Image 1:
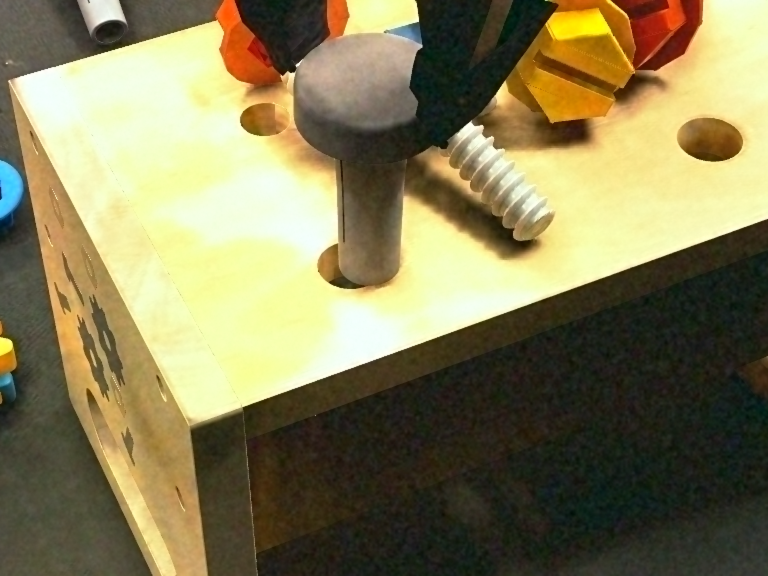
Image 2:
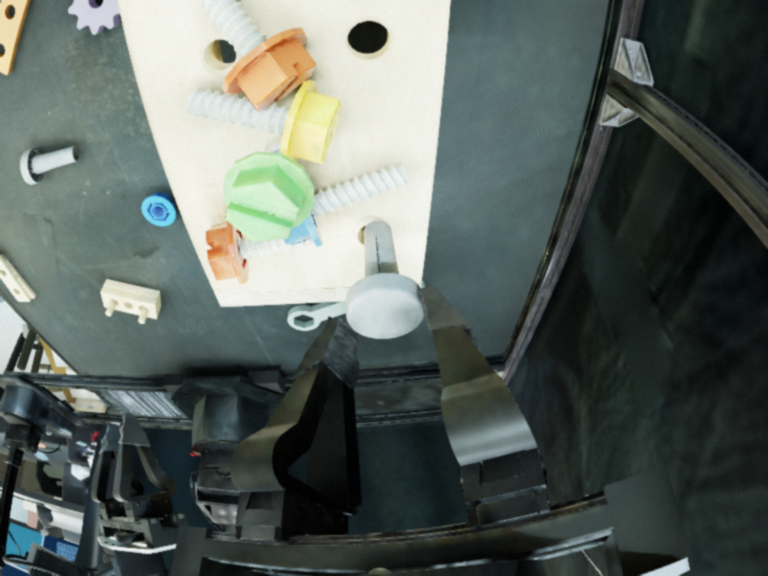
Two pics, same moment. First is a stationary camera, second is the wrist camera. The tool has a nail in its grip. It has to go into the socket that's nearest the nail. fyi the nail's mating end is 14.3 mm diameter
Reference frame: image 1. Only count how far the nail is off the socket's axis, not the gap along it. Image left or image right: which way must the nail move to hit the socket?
Image left

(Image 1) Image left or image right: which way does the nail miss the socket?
Image right

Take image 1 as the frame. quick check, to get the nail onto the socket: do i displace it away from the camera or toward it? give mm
away from the camera, 0.8 mm

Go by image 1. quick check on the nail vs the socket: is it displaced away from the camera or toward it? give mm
toward the camera, 0.8 mm

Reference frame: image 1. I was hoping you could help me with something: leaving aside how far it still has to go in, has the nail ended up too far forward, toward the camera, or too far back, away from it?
forward
